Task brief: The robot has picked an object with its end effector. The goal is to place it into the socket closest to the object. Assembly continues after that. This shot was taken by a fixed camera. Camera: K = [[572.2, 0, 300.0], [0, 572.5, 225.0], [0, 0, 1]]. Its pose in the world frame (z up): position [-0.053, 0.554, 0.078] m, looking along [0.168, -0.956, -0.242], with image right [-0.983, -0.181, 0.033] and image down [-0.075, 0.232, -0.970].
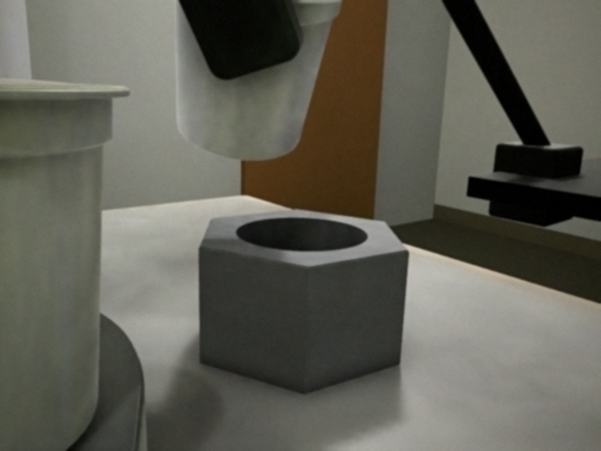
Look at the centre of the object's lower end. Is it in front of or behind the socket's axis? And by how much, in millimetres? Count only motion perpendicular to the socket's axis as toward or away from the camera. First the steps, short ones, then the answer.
Lower end at x=239, y=131, socket at x=301, y=232
Gap along the axis ≈ 29.3 mm
Pushed straight in, it lands at x=238, y=227
Its miss has a component of 4.2 px away from the viewer
Scale that way ≈ 0.82 px/mm
Offset = 4.2 / 0.82 = 5.1 mm
So: Behind, 5.1 mm

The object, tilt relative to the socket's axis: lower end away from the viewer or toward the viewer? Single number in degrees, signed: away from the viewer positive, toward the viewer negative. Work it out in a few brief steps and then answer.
If it were straight, the object would be seen about 85° from end-on
It's seen about 63° from end-on
Its upper end leans 85 - 63 = 22° toward the viewer, so its lower end points away from the viewer
So: +22

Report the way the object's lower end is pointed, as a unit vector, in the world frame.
[0.21, -0.33, -0.92]

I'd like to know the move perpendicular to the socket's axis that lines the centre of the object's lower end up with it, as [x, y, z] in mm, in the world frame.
[-20.0, 0.6, 0.0]

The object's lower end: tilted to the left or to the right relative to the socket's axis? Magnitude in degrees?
Left, 7°

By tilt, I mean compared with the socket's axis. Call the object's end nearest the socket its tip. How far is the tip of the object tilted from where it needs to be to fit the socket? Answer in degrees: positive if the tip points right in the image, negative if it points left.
-7°

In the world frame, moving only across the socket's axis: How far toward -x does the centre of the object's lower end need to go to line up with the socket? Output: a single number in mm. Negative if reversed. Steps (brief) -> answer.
Move to the right ≈ 19.4 mm, along [-0.97, -0.23, 0.00]
Move away from the viewer ≈ -5.1 mm, along [0.23, -0.97, 0.00]
x: 19.4 × -0.97 + -5.1 × 0.23 = -20.0 mm
So: +20.0

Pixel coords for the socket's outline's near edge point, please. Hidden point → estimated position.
x=305, y=251

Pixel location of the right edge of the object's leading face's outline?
x=299, y=139

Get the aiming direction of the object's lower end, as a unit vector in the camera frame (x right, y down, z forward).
[-0.17, 0.80, 0.57]

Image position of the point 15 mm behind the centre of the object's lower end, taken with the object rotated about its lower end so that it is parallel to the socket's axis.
x=239, y=78

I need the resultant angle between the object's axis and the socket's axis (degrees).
23°
